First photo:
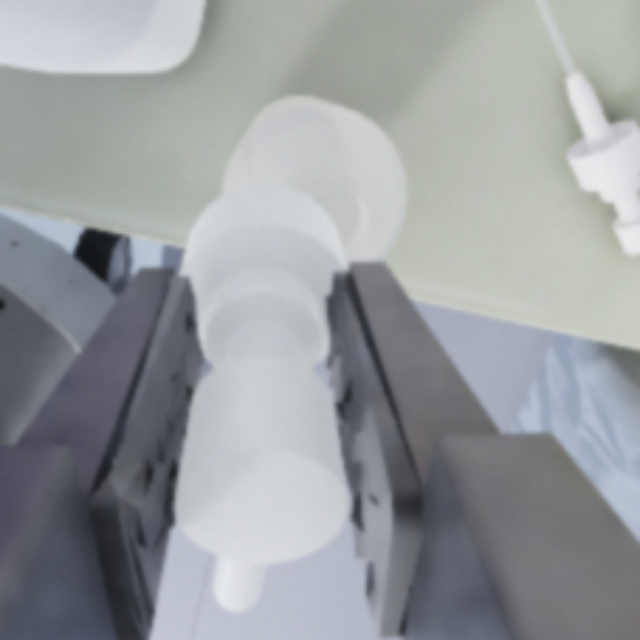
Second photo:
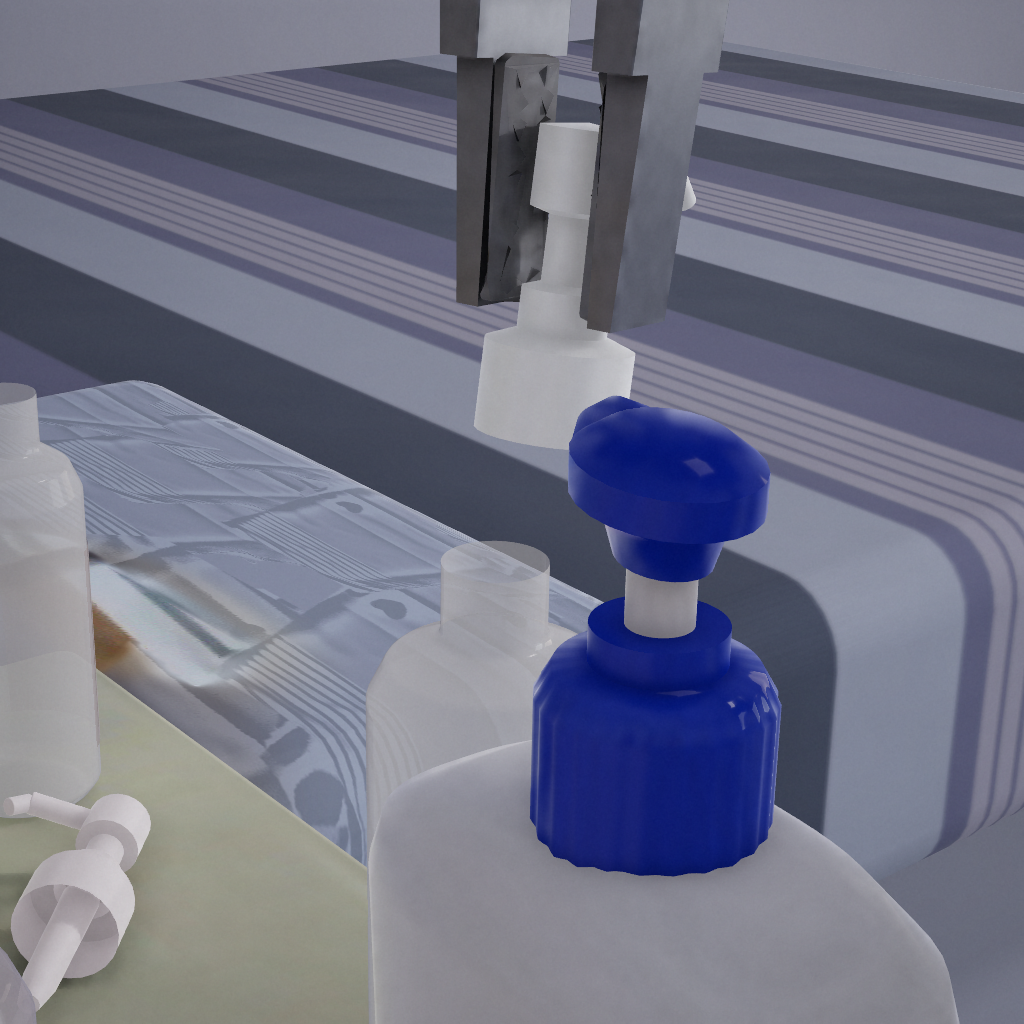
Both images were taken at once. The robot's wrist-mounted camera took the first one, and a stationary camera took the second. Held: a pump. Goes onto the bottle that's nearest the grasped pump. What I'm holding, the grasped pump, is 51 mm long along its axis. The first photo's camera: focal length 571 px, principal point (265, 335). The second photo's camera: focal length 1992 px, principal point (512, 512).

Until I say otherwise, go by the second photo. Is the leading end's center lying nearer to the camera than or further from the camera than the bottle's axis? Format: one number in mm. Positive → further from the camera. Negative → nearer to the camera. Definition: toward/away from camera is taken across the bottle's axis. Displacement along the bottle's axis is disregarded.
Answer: -7.6
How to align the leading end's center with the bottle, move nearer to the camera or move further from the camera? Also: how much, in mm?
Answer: Further, 7.6 mm
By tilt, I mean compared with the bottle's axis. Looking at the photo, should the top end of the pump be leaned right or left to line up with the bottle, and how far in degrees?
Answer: Left, 8°
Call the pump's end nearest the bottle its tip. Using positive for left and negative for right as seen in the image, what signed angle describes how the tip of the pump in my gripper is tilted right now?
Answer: 8°
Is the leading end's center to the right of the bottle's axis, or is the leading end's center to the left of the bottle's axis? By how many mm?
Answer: Right, 8.5 mm
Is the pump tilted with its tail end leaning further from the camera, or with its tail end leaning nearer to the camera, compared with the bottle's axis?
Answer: Further
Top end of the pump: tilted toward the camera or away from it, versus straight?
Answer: Away
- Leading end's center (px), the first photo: (264, 258)
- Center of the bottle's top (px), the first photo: (317, 213)
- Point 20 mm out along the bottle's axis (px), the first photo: (324, 234)
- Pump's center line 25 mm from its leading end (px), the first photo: (261, 352)
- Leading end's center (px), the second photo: (548, 436)
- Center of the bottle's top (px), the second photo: (494, 632)
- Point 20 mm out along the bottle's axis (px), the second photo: (495, 526)
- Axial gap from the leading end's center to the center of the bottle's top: 39.4 mm
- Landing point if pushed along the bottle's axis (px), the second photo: (542, 651)
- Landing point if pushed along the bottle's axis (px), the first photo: (267, 209)
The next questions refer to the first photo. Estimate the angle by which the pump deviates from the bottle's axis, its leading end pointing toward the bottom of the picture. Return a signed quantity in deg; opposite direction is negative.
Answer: -12
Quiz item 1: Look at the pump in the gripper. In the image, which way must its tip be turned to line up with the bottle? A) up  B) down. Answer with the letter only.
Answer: B
